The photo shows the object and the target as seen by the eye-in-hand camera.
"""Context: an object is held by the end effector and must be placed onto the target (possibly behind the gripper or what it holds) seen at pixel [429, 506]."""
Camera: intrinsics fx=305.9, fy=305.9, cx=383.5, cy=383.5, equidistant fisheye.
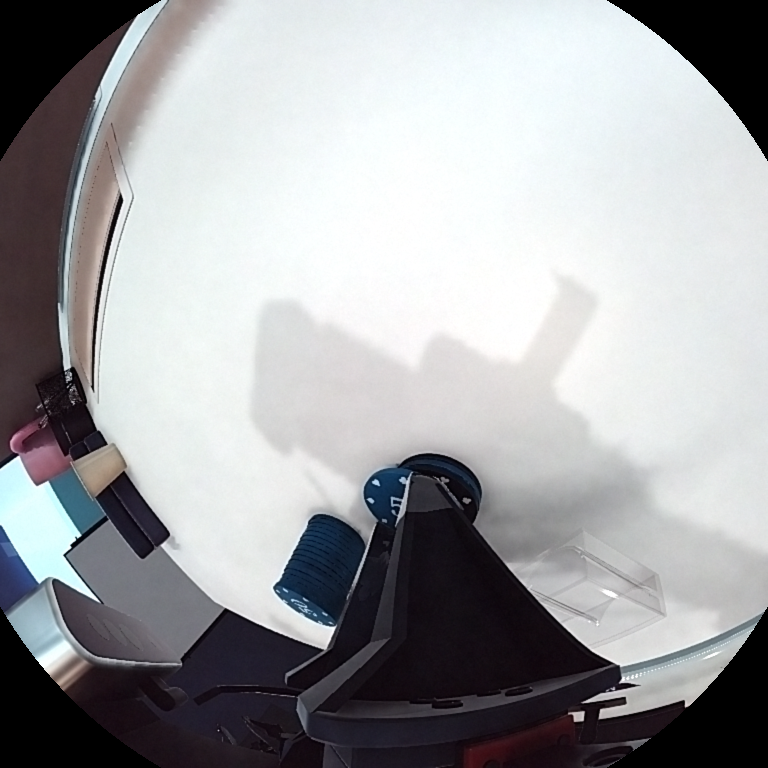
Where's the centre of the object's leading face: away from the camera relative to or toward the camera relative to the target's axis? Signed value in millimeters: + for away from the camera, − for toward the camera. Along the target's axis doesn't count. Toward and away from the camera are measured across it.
-1.0
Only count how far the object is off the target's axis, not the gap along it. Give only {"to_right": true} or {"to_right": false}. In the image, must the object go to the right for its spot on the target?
{"to_right": true}
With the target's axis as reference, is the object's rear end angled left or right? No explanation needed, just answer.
left
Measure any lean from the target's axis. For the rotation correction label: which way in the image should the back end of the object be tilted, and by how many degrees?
Right, 2°
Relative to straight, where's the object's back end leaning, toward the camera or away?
It's leaning away from the camera.
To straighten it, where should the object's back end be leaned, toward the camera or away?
It should be leaned toward the camera.
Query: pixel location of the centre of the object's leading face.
(410, 504)
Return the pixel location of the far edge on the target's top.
(417, 531)
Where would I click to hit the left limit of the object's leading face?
(367, 484)
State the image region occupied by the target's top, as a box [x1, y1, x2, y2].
[385, 469, 477, 536]
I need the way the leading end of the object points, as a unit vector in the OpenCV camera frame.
[0.43, -0.44, 0.79]
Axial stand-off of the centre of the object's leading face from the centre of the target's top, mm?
3.9 mm
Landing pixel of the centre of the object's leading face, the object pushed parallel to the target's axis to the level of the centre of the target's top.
(413, 497)
